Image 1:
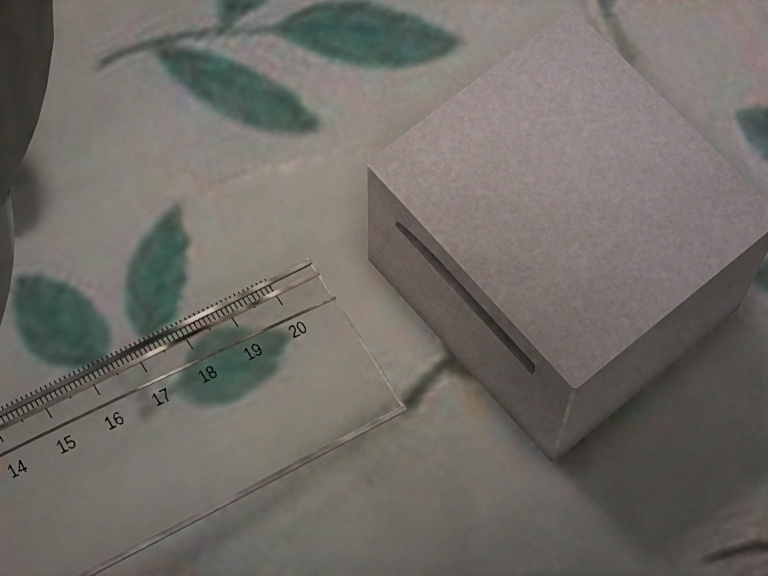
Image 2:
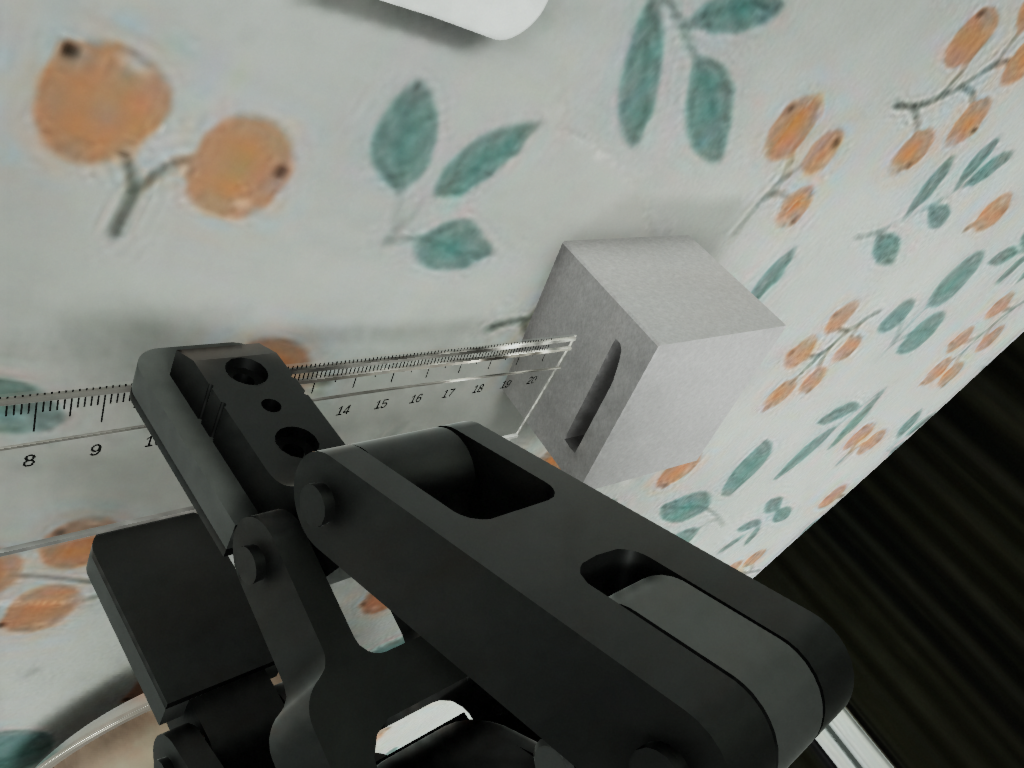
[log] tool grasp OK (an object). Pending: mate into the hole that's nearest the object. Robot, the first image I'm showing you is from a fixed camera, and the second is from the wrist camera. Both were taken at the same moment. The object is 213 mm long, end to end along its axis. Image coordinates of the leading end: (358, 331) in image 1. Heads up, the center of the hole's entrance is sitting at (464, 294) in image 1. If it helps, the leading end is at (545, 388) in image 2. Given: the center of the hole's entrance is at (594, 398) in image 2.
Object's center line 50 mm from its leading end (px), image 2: (404, 413)
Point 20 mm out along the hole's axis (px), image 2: (540, 409)
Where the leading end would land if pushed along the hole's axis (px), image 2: (602, 378)
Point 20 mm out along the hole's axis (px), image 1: (385, 355)
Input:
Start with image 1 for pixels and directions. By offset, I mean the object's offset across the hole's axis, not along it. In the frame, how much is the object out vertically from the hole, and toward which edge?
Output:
6.9 mm, toward the top edge
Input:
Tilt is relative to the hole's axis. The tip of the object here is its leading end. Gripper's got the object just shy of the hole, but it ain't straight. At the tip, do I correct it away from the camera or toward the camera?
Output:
Toward
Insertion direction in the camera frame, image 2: [0.81, -0.14, 0.57]
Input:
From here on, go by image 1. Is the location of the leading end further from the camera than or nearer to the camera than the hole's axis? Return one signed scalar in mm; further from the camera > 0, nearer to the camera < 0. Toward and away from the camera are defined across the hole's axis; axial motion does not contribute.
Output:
+2.8
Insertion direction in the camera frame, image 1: [0.77, -0.59, 0.24]
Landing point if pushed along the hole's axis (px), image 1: (439, 269)
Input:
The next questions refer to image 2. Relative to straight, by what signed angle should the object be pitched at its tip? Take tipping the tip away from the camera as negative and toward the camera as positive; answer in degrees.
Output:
+12°
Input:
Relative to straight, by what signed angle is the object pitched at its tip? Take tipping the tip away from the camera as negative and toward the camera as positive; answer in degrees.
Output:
-12°
